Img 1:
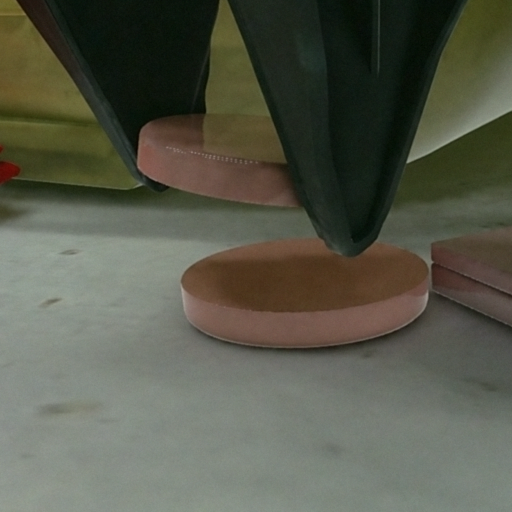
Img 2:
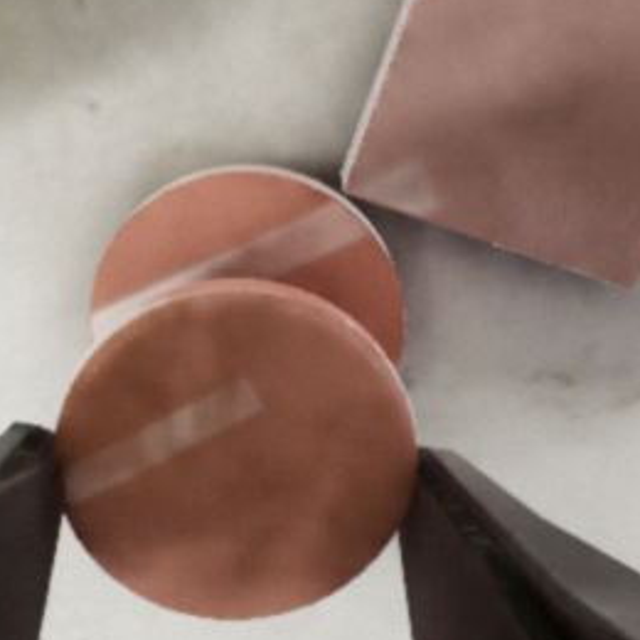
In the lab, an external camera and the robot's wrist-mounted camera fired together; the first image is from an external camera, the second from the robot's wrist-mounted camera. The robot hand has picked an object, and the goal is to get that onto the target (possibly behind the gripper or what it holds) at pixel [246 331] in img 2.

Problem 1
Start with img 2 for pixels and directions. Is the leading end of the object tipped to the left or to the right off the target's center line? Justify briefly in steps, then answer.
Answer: Leading end at (235, 449)
10 mm back along its center line: (237, 477)
If it were straight, that would be at (230, 483)
The difference has a component of 5.3 px to the right
At about 6.56 px/mm, that's 5.3 / 6.56 = 0.8 mm
Its tail end leans asin(0.8 / 10) = 5° that way, so its leading end points to the left
Final answer: left

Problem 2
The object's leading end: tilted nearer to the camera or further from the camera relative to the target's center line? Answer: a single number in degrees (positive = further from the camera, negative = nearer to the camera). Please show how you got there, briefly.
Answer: If it were straight, the object would be seen about 31° from end-on
It's seen about 25° from end-on
Its tail end leans 31 - 25 = 6° nearer to the camera, so its leading end points further from the camera
Final answer: +6

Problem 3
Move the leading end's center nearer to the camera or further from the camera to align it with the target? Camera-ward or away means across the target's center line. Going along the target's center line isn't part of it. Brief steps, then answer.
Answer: Img 2: leading end at (235, 449), target at (246, 331)
Img 1: leading end at (268, 174), target at (305, 271)
Let g be the gap along the axis, d the offset away from img 2's camera, and s the offset to the right in img 2
s ≈ 1.3 mm
In img 2 it looks 19.1 mm out along the axis: 0.4 g + 0.91 d - 0.01 s = 19.1
In img 1 it looks 21.4 mm out along the axis: 0.96 g - 0.18 d - 0.23 s = 21.4
Solving: g = 24.5 mm, d = 10.2 mm
Final answer: nearer
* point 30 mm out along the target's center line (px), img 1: (299, 142)
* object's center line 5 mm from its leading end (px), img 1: (270, 152)
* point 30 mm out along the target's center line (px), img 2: (233, 411)
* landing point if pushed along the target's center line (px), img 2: (245, 381)
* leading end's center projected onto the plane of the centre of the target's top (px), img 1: (273, 281)
